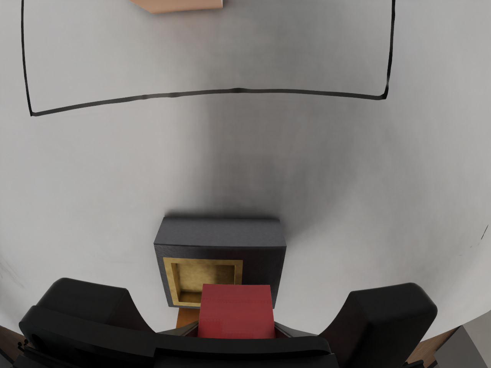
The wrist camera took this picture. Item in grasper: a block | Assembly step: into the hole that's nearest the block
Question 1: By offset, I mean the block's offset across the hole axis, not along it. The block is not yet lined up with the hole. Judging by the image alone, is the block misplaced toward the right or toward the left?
Toward the right
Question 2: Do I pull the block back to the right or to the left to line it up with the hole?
left
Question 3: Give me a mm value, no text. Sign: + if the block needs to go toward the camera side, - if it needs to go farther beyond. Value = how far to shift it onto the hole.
-1.9
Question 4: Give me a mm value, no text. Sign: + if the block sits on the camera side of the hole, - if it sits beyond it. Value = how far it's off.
1.9
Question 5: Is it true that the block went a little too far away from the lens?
No
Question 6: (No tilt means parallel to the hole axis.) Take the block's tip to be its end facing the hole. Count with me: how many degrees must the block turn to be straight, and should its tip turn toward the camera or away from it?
4 degrees, away from the camera.
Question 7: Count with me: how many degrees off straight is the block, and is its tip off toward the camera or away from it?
4 degrees, toward the camera.
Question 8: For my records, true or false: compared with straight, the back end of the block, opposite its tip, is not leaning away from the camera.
False
